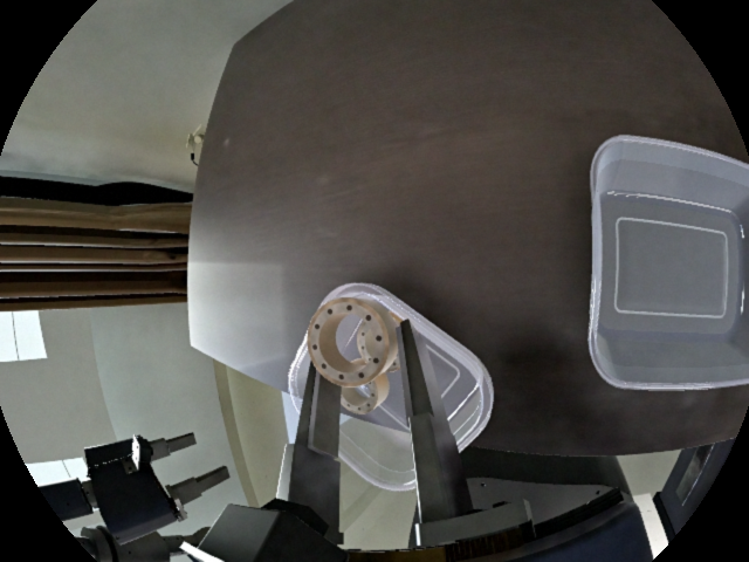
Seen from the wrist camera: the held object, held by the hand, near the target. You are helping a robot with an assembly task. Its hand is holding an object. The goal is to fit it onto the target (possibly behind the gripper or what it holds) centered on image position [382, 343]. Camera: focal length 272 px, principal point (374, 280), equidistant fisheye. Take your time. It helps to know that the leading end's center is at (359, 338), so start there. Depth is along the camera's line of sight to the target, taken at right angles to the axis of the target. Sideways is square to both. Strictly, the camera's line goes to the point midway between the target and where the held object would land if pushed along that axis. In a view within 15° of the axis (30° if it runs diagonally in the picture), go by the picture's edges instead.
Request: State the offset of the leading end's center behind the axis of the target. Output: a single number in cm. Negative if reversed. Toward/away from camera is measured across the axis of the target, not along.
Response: -1.5
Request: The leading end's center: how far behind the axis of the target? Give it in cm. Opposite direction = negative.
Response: -1.5
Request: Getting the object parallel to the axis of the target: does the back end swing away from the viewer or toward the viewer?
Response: Away
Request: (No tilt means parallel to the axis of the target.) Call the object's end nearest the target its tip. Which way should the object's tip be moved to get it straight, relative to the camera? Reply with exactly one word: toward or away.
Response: toward
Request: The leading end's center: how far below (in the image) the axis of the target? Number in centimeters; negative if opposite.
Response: -0.8
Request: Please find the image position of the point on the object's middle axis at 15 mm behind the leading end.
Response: (347, 342)
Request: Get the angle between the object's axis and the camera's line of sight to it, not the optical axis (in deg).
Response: 23 degrees
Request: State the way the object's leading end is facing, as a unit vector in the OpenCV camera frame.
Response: [0.32, 0.09, 0.94]
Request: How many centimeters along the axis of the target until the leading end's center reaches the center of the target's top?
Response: 4.5 cm
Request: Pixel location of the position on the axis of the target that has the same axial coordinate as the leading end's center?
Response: (343, 361)
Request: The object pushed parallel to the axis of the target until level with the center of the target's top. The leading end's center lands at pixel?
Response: (396, 325)
